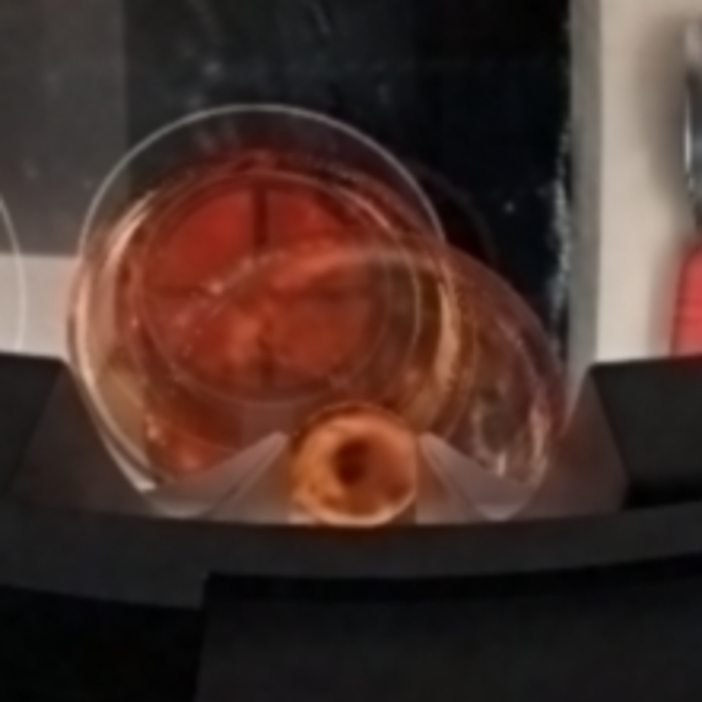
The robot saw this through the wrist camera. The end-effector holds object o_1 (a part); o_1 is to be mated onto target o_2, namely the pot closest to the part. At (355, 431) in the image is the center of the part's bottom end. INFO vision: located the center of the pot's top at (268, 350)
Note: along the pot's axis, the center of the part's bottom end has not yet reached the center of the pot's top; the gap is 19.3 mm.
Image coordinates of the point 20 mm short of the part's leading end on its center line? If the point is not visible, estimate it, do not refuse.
(353, 462)

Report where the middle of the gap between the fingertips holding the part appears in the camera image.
(348, 452)

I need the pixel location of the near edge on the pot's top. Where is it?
(288, 159)

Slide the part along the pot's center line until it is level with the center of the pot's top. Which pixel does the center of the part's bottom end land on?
(355, 391)

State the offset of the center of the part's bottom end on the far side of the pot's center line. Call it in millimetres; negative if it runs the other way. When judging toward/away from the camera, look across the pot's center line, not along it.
8

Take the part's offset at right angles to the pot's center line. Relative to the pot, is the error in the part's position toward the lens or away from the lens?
Away from the lens

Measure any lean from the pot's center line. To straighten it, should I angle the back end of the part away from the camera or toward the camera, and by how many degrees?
Away from the camera, 11.3 degrees

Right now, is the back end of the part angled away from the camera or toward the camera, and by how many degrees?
Toward the camera, 11.3 degrees
